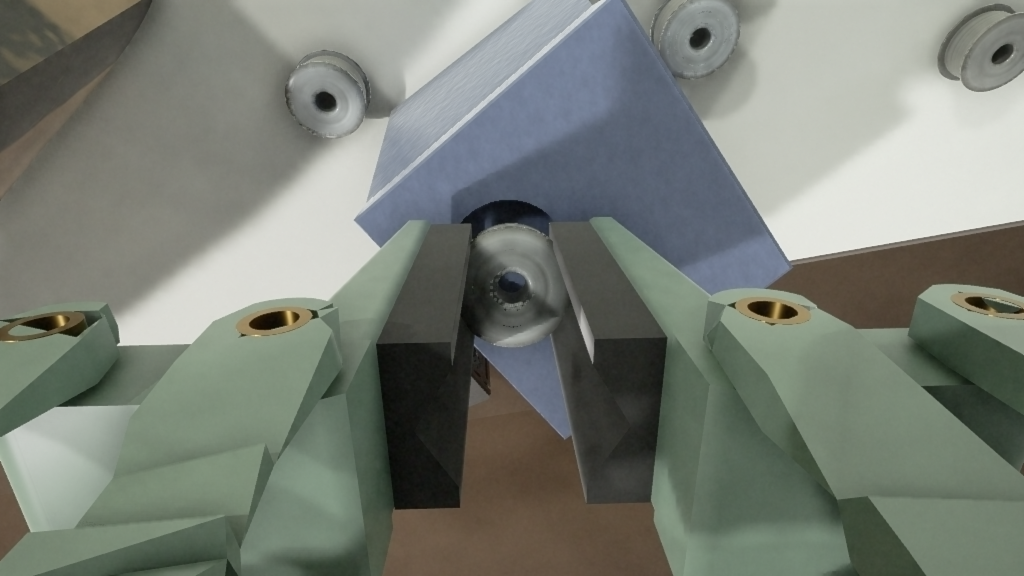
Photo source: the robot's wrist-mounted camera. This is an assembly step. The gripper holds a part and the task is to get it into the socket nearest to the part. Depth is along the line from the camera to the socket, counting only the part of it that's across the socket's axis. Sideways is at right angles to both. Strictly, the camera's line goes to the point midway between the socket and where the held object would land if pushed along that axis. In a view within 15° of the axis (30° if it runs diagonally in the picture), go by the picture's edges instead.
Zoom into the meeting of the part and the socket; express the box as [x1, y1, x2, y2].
[390, 150, 650, 410]
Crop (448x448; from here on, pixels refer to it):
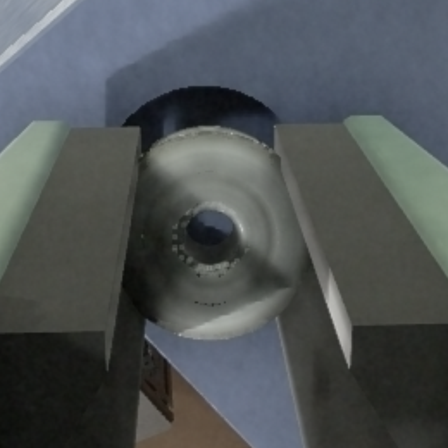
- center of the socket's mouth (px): (202,187)
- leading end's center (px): (208,221)
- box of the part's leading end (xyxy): [113, 125, 303, 313]
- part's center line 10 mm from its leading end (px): (210,235)
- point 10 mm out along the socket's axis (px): (212,212)
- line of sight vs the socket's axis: 18°
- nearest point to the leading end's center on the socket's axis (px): (209,205)
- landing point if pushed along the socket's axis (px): (202,202)
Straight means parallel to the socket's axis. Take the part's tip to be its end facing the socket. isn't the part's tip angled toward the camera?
no
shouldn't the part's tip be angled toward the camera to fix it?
yes
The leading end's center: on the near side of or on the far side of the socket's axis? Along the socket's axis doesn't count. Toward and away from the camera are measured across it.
far side
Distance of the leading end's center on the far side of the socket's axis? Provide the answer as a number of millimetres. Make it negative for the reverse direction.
1.8
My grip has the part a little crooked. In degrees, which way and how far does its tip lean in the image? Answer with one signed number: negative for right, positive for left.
-2°
